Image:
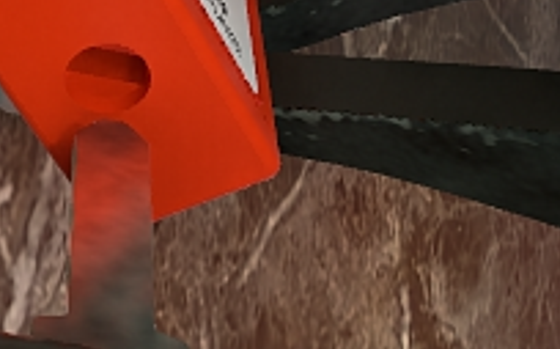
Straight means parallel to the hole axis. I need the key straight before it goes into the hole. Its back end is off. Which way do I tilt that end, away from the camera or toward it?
Away from the camera.
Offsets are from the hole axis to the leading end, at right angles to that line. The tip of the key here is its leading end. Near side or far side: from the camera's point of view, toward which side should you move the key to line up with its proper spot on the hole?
Near side
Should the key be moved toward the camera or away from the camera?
toward the camera
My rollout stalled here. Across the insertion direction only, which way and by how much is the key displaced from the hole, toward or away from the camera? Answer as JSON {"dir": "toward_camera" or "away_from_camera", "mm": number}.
{"dir": "away_from_camera", "mm": 4.8}
